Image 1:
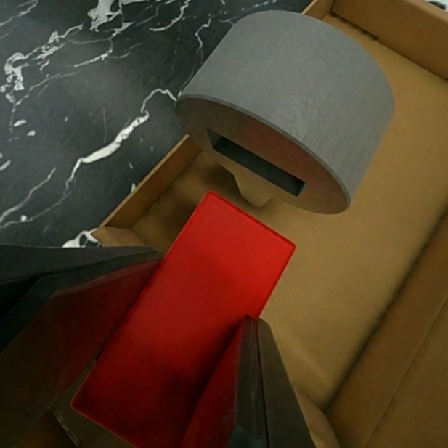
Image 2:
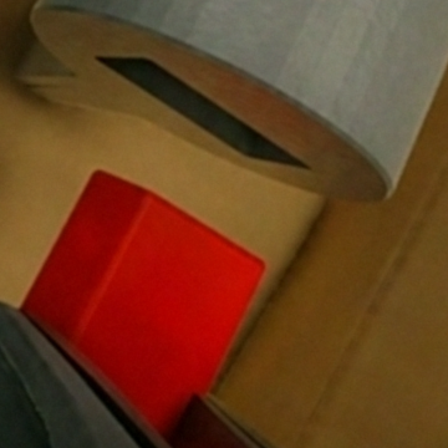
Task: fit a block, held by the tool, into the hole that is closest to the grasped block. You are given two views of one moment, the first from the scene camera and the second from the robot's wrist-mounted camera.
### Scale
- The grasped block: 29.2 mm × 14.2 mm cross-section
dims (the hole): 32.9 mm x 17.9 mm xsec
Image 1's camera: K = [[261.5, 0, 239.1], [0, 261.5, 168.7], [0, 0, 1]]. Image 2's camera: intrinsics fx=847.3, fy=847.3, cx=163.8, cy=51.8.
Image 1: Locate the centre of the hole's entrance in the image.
(254, 164)
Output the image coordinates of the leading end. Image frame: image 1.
(249, 217)
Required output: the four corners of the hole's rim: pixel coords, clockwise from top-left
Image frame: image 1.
(205, 125), (309, 184), (296, 197), (212, 149)
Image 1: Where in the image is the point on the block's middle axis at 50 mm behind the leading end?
(150, 383)
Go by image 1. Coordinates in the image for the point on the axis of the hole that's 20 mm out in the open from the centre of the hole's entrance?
(218, 220)
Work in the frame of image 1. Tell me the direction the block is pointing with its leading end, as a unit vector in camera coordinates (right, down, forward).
[0.52, -0.82, 0.21]
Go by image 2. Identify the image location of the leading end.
(184, 215)
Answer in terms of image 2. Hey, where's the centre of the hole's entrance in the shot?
(202, 113)
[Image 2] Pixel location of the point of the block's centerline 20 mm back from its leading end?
(122, 339)
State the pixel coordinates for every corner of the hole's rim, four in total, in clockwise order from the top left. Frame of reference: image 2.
(90, 56), (148, 57), (316, 171), (246, 157)
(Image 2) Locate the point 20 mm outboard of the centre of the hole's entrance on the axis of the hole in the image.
(141, 236)
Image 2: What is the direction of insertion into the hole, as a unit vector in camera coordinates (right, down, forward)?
[0.45, -0.86, 0.25]
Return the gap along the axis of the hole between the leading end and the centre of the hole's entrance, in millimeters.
14.1 mm
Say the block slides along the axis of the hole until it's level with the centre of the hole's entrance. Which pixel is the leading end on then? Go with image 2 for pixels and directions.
(224, 133)
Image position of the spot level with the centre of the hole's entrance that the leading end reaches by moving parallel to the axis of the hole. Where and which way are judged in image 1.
(273, 178)
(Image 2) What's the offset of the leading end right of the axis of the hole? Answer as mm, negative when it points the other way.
+4.3
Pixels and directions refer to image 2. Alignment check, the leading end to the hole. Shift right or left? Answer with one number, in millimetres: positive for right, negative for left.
-4.3
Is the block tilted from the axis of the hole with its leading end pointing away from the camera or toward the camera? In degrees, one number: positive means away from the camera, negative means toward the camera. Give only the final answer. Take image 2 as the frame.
-1
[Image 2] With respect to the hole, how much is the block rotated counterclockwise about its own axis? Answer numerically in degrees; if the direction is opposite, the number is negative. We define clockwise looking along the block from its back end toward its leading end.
-11
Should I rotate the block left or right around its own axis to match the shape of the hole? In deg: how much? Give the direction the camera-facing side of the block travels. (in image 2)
Left, 11 degrees
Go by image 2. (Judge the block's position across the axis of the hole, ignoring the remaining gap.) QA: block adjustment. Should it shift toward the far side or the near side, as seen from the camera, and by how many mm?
Near side, 6.3 mm
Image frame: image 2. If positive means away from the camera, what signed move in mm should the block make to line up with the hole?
-6.3 mm
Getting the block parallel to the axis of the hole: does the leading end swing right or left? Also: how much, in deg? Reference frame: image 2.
Left, 1 degree
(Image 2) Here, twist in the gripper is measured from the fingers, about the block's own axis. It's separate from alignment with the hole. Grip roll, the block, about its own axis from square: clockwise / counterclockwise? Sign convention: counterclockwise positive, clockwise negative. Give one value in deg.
-11
